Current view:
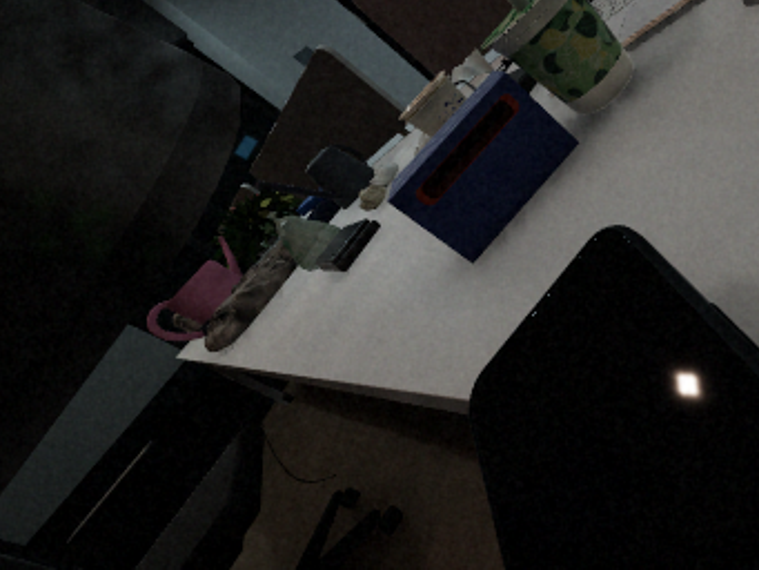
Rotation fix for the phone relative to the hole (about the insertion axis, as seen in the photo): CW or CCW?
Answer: CW
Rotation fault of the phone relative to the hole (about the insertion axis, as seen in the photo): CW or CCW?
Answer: CCW
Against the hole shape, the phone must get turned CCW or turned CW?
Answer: CW
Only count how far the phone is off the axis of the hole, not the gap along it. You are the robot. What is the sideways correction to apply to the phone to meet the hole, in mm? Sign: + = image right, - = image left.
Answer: -7 mm
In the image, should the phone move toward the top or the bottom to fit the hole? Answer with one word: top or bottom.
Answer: top
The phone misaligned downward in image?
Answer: Yes
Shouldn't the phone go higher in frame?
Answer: Yes
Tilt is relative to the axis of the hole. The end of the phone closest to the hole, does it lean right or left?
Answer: It leans left.
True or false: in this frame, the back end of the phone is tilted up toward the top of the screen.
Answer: False
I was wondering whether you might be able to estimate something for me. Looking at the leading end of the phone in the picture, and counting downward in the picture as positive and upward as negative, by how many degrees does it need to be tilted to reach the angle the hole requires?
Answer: +12°
